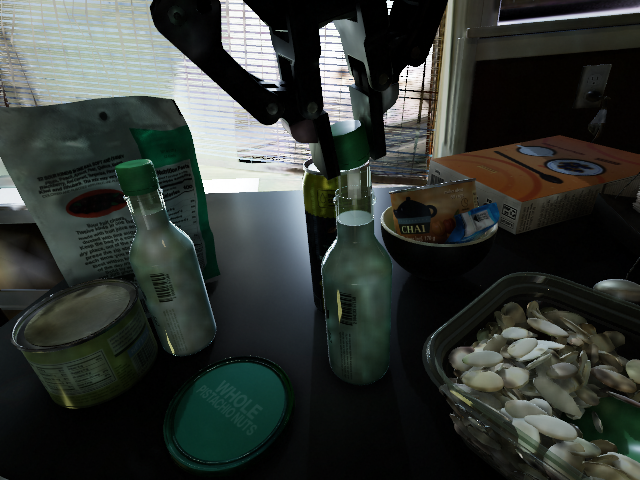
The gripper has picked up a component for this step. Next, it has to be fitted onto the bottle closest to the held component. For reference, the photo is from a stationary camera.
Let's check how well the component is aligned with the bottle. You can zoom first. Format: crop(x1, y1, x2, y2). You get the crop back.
crop(290, 110, 390, 210)
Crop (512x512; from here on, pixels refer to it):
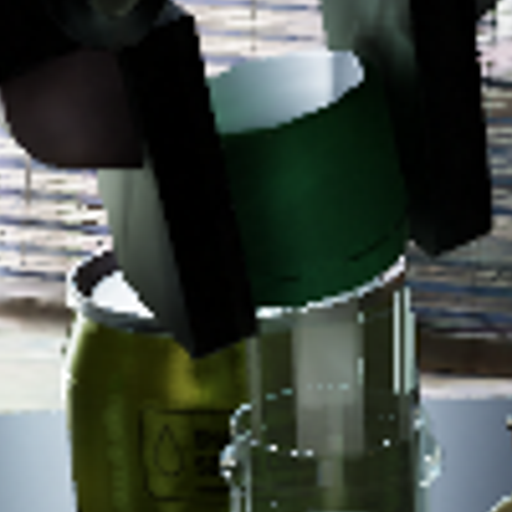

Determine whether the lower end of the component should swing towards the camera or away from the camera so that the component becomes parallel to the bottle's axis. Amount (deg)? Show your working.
If it were straight, the component would be seen about 74° from end-on
It's seen about 66° from end-on
Its back end leans 74 - 66 = 8° towards the camera, so its lower end points away from the camera
=> Towards, 8°

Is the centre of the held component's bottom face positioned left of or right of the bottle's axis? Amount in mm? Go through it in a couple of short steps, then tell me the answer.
Lower end at [302, 259], bottle at [326, 300]
Gap along the axis ≈ 5.9 mm
Pushed straight on, it lands at [304, 310]
Its miss has a component of 22.6 px left
Scale that way ≈ 8.7 px/mm
Offset = 22.6 / 8.7 = 2.6 mm
=> Left, 2.6 mm

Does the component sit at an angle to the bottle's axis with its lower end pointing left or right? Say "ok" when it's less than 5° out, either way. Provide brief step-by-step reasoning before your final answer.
Lower end at [302, 259]
10 mm back along its center line: [283, 176]
If it were straight, that would be at [299, 170]
The difference has a component of 15.8 px left
At about 9.11 px/mm, that's 15.8 / 9.11 = 1.7 mm
Its back end leans asin(1.7 / 10) = 10° that way, so its lower end points right
=> Right

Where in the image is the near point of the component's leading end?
[306, 307]

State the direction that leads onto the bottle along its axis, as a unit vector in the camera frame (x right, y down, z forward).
[0.07, 0.88, 0.47]

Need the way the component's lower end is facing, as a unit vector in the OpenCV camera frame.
[0.25, 0.78, 0.58]
